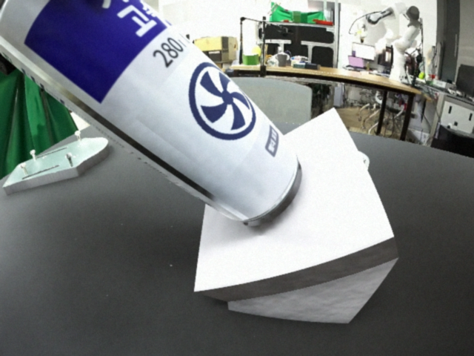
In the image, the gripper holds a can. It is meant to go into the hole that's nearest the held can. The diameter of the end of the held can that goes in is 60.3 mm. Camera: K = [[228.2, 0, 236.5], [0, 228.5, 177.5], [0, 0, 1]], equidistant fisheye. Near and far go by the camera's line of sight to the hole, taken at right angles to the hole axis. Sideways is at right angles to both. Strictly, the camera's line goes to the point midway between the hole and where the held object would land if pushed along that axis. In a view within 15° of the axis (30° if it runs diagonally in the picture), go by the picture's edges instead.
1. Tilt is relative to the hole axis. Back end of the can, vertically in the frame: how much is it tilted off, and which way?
2°, down
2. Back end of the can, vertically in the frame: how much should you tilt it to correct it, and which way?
2°, up
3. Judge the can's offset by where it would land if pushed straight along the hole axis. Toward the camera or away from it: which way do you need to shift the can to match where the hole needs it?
Away
